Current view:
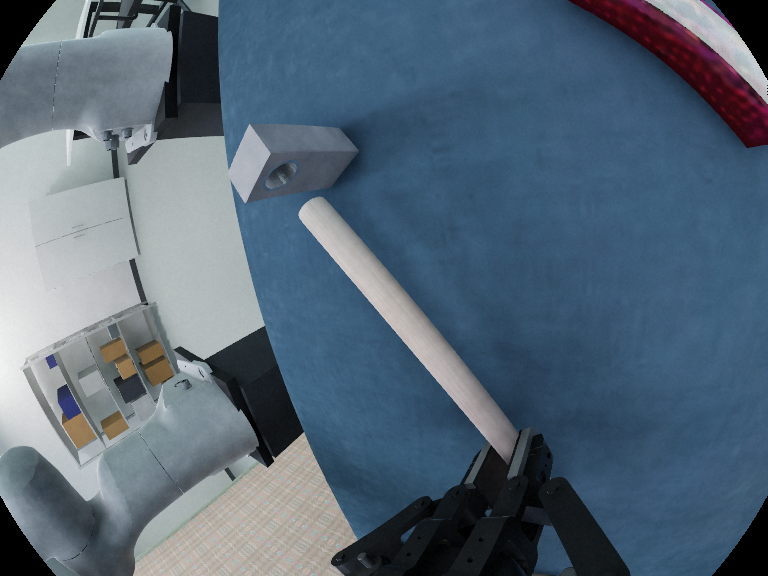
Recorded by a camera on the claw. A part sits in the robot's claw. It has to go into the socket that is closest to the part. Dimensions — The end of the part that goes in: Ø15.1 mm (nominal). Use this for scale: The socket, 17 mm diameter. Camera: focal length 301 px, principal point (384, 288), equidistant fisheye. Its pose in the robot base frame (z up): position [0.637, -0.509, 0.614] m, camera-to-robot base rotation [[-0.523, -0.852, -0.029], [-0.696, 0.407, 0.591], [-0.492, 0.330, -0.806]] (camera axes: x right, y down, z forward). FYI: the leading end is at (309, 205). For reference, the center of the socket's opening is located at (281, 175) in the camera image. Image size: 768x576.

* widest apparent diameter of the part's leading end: 30 px
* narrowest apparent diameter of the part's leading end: 10 px
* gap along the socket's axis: 20 mm
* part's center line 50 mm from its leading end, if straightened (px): (374, 293)
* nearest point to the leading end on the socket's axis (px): (303, 206)
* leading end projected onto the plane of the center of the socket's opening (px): (287, 175)
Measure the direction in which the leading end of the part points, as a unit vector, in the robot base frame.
[0.99, 0.12, 0.07]
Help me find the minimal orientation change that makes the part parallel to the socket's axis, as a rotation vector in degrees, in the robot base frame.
[0, 4, 0]
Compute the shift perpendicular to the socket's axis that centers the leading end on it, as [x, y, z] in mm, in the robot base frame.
[0.0, 0.0, 4.0]
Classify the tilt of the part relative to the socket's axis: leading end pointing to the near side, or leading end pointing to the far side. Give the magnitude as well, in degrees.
near side, 3°
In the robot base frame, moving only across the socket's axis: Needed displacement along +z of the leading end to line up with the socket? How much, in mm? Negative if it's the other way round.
4
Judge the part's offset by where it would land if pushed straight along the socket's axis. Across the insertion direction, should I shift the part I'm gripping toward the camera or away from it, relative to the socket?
I should shift it toward the camera.
